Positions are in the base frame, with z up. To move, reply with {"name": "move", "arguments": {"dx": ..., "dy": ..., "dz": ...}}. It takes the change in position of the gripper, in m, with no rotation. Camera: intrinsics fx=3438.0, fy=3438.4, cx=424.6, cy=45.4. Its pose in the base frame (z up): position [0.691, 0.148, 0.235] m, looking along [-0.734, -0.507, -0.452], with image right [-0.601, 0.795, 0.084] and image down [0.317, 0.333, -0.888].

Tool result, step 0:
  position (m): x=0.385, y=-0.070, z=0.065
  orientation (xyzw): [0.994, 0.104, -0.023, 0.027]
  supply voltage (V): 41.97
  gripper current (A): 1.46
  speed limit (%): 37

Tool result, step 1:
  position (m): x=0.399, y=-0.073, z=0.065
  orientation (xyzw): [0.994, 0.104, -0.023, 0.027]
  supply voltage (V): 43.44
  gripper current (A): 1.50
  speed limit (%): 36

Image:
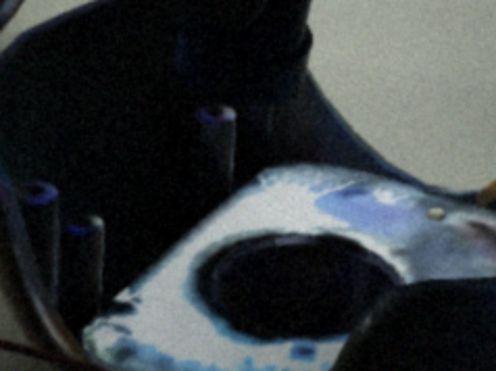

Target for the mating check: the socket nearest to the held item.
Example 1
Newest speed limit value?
36%
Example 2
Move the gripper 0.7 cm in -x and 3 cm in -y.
{"name": "move", "arguments": {"dx": -0.007, "dy": -0.030, "dz": 0.000}}
